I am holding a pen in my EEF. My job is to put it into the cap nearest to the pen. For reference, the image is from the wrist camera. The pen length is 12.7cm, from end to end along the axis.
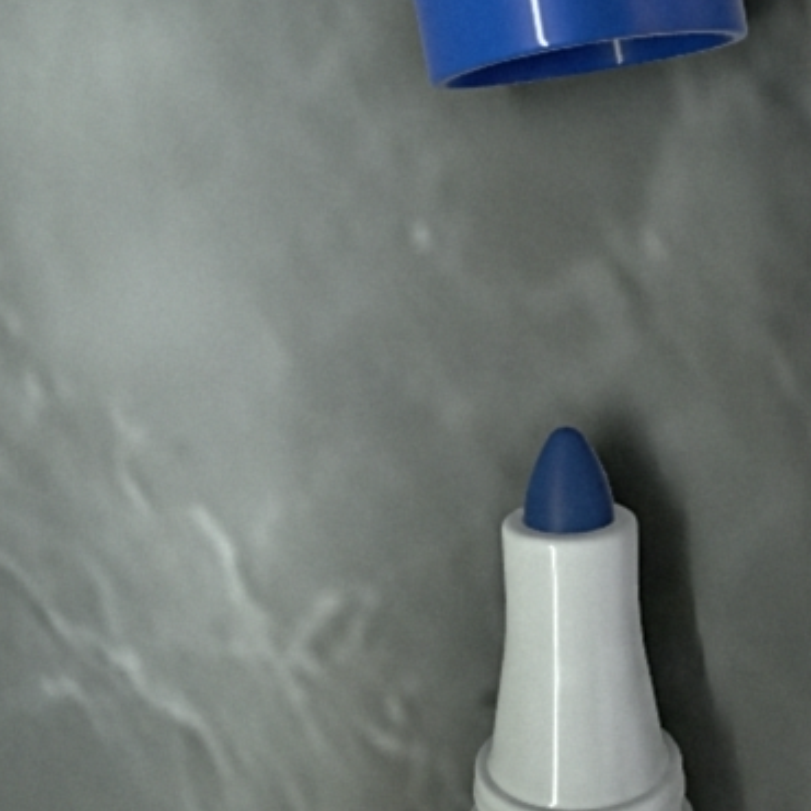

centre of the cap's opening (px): [589, 59]
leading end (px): [565, 426]
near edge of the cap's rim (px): [593, 43]
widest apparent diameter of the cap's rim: 278 px
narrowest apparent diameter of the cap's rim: 26 px
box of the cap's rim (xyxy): [452, 34, 727, 86]
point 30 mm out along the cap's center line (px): [686, 656]
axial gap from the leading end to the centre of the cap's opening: 17.3 mm
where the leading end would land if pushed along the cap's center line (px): [499, 79]

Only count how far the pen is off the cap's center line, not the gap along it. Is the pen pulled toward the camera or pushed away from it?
pushed

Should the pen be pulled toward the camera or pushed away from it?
pulled

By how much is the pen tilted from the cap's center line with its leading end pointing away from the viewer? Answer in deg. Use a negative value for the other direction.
1

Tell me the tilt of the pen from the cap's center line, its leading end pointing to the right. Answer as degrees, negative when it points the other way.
8

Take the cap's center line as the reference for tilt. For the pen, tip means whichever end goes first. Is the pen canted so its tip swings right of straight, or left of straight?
Right
